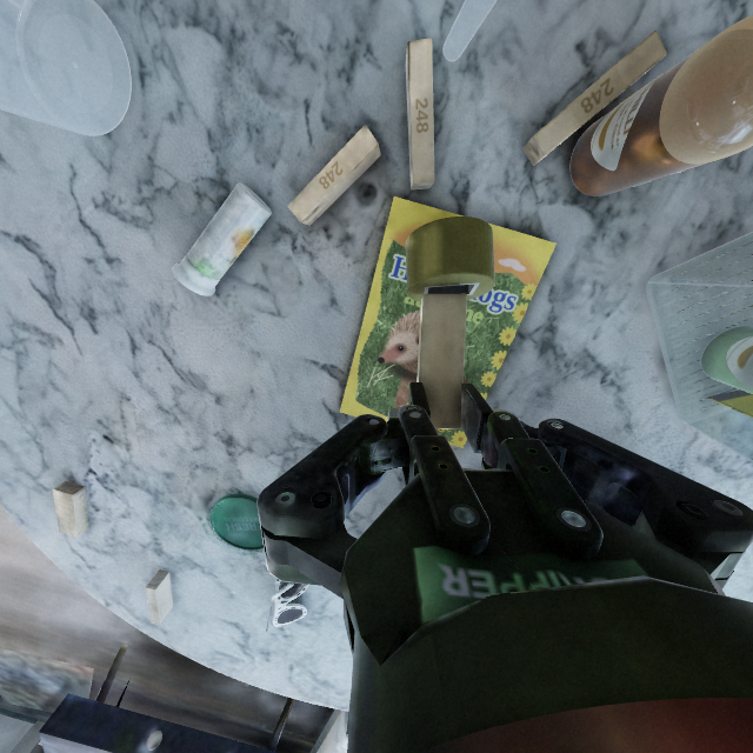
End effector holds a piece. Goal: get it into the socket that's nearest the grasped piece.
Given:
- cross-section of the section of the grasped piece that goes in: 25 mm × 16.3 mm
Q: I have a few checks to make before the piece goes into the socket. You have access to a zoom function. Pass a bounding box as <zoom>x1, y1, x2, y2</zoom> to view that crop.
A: <zoom>280, 240, 520, 480</zoom>
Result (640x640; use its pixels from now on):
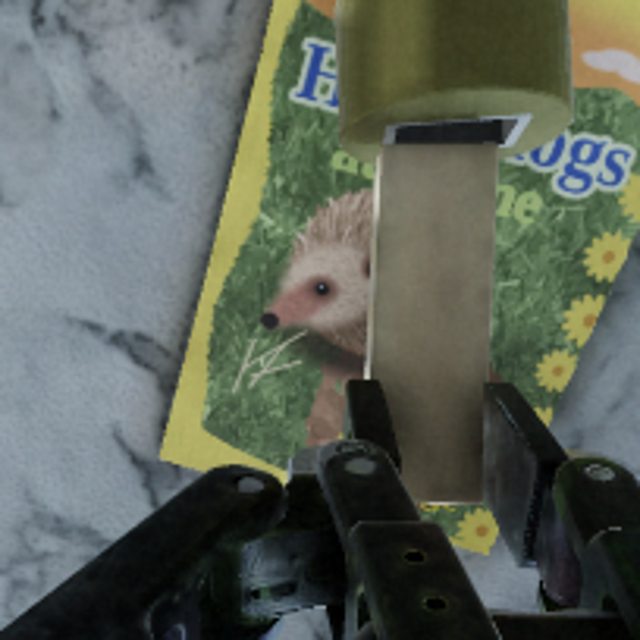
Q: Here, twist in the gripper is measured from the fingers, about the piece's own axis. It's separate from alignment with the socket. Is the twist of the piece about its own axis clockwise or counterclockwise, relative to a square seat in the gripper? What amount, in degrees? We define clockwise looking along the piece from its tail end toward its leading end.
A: counterclockwise, 3°
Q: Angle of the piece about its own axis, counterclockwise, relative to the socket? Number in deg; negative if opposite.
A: -3
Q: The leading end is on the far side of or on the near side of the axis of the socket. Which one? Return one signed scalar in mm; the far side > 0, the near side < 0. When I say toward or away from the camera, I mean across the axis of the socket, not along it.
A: -6.8
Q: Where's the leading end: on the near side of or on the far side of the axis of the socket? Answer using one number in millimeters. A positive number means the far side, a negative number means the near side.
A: -6.8
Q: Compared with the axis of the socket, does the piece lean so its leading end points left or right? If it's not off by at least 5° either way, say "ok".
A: ok
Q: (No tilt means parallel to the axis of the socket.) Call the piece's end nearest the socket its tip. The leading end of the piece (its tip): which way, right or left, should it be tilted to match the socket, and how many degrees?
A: Left, 3°
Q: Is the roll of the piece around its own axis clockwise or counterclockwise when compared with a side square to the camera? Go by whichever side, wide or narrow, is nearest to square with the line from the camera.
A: clockwise
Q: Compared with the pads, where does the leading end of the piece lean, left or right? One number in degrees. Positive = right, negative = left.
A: 0
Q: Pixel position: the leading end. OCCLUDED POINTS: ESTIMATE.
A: [434, 153]
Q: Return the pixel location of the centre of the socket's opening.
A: [452, 135]
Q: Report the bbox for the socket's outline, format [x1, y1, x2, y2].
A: [392, 117, 520, 151]
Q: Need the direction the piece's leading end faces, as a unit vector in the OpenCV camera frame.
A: [0.03, -1.00, 0.05]
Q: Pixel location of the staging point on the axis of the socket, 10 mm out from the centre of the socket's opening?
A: [454, 178]
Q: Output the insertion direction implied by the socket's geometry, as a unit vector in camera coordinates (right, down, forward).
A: [-0.03, -1.00, 0.06]
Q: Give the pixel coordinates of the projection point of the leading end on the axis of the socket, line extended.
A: [453, 161]
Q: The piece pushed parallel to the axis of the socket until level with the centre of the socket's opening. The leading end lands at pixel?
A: [433, 127]
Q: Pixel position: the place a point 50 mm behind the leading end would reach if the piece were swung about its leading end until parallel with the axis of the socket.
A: [443, 379]
